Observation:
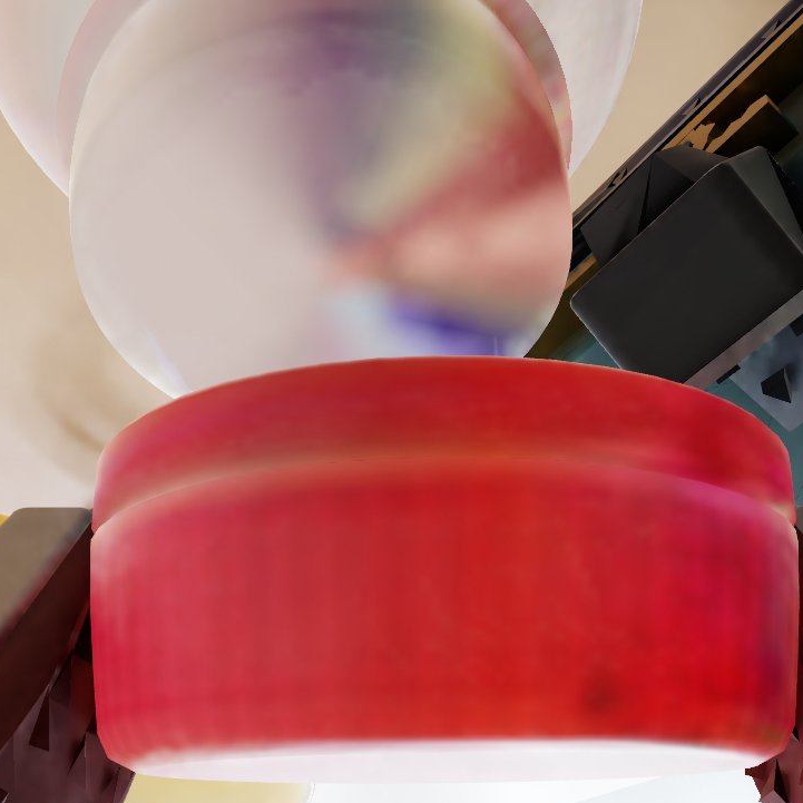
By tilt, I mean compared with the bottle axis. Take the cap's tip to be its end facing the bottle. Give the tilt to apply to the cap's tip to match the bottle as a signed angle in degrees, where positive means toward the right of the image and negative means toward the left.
-6°

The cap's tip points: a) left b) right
b

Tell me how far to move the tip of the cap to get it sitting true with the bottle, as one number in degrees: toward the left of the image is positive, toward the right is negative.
6°

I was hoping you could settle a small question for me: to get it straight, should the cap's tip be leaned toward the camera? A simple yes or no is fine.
No

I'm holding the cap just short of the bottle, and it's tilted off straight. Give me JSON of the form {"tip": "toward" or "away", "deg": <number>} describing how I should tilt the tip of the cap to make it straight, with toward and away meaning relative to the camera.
{"tip": "away", "deg": 22}

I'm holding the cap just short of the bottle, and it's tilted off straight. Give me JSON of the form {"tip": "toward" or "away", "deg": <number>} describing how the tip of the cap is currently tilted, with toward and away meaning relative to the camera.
{"tip": "toward", "deg": 22}

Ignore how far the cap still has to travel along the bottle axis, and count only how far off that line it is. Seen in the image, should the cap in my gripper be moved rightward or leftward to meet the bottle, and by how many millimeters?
Leftward, 6 mm

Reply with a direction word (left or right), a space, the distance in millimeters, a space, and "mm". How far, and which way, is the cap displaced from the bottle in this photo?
right 6 mm

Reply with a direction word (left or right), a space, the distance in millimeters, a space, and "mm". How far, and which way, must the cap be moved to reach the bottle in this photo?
left 6 mm
